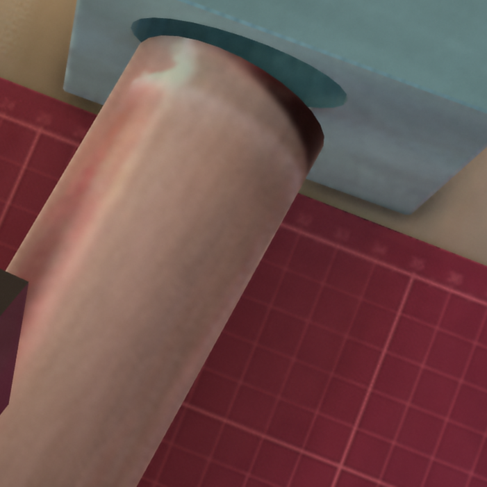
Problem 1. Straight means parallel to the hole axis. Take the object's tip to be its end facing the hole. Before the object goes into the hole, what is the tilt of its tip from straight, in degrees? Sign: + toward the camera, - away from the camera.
-12°

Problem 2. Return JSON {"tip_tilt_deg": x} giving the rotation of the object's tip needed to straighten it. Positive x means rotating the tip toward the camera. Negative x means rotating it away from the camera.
{"tip_tilt_deg": 12}

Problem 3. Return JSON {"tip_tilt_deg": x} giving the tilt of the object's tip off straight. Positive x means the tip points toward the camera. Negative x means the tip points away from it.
{"tip_tilt_deg": -12}

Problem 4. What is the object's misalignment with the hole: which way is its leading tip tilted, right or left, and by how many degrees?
Right, 9 degrees

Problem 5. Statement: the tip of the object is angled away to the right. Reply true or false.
true

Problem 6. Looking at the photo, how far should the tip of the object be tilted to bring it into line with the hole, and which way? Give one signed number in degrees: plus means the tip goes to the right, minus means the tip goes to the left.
-9°
